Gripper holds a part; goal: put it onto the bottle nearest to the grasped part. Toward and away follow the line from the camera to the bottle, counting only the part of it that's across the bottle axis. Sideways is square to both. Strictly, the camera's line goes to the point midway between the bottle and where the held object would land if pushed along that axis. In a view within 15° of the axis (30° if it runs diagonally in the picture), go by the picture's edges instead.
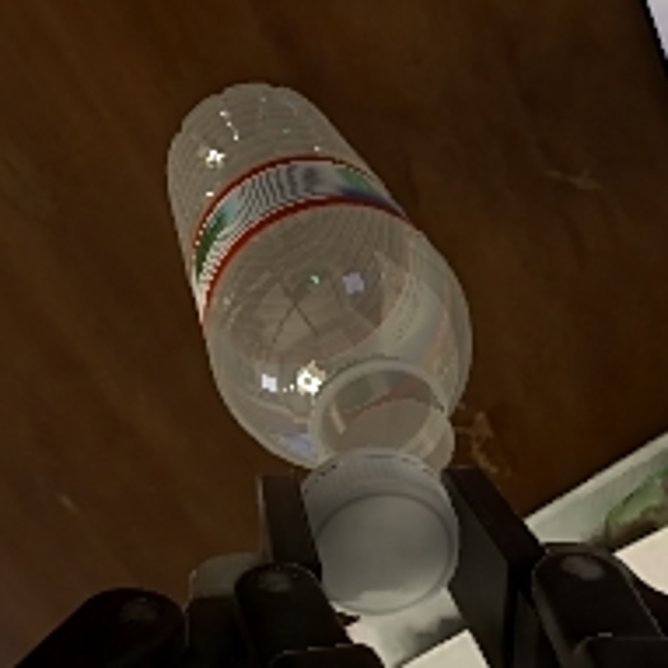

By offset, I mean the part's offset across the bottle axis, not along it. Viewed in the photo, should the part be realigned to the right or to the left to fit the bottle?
Right

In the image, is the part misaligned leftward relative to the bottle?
Yes

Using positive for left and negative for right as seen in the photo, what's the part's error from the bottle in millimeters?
+9.4 mm

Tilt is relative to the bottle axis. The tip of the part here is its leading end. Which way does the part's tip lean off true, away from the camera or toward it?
Away
